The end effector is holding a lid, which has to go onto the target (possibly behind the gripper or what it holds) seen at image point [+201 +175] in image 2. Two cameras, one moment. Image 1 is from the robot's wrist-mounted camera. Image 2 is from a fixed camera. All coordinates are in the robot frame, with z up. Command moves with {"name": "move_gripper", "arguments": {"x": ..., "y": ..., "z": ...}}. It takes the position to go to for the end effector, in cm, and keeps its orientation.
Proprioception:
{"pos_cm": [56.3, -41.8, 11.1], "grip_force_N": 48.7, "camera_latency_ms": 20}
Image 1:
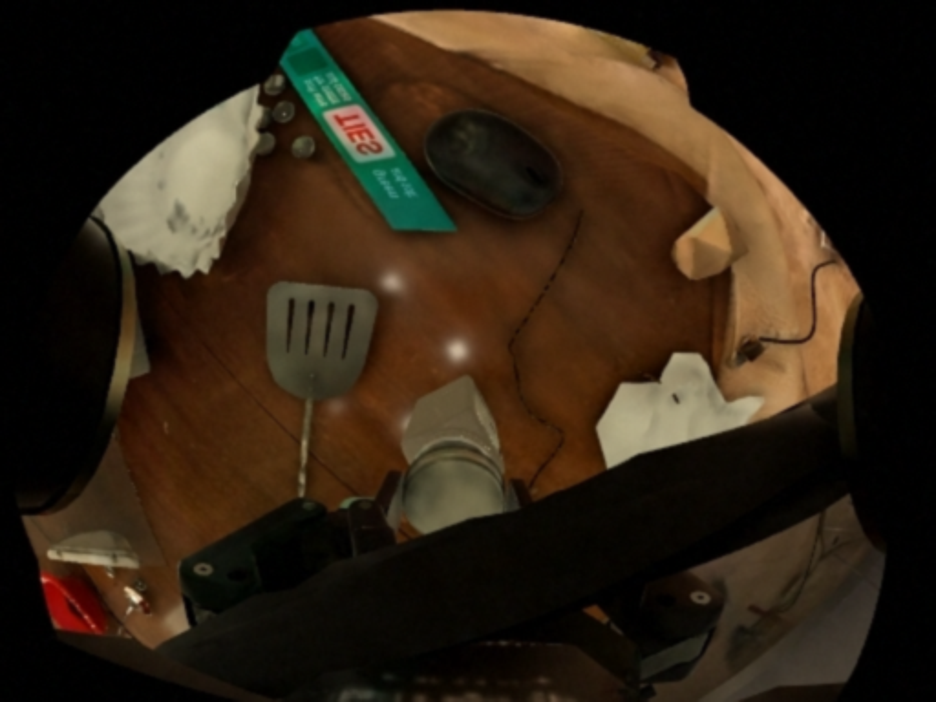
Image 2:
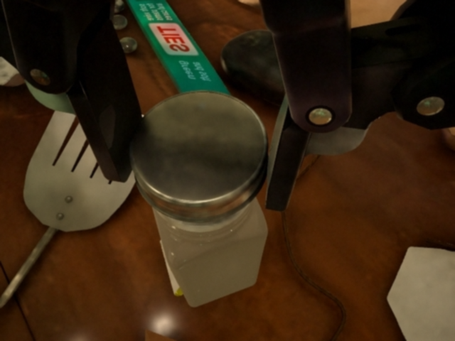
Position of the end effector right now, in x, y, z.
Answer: [56.3, -41.8, 11.1]
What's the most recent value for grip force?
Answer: 48.7 N
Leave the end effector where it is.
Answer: {"name": "move_gripper", "arguments": {"x": 56.3, "y": -41.8, "z": 11.1}}
